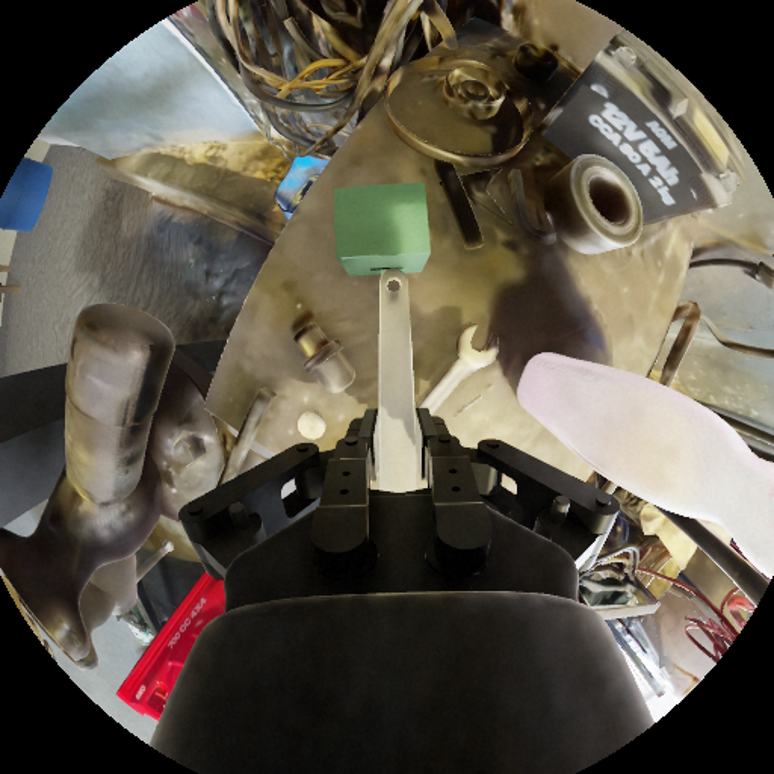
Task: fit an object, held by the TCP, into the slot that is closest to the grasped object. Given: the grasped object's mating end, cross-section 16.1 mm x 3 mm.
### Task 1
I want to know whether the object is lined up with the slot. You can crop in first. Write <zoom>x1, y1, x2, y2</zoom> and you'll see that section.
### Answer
<zoom>310, 250, 470, 410</zoom>
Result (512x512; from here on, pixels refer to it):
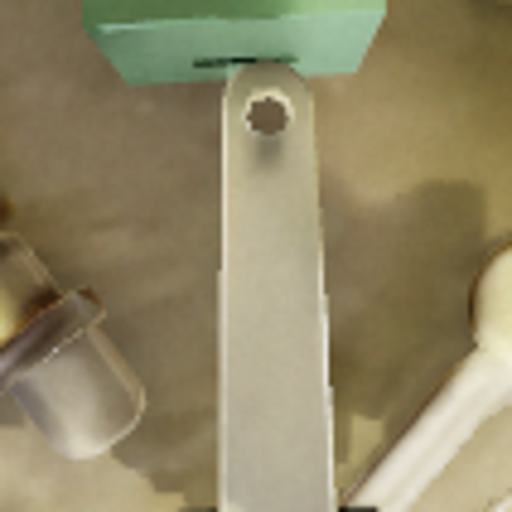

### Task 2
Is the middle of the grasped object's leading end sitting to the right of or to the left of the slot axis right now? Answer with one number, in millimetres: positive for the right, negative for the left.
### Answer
3.5

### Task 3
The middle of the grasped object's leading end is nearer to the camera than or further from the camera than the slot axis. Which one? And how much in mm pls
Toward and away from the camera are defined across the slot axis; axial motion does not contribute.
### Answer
Can't tell exactly from this view: somewhere between 19.0 mm nearer and 1.0 mm nearer. I'd look again from closer, or from another side.

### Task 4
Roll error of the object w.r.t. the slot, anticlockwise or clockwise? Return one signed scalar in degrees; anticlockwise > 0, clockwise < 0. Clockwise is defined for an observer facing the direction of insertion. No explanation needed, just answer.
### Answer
-1.2

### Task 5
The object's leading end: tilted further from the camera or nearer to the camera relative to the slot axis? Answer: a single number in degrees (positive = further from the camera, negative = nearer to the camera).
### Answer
8.1
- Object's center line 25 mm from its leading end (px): [270, 203]
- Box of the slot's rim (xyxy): [191, 55, 299, 67]
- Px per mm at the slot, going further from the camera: 1.1
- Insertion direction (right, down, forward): [-0.05, -0.98, -0.19]
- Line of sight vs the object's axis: 70.3°
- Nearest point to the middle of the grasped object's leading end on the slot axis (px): [245, 67]
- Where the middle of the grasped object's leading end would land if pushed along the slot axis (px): [265, 54]
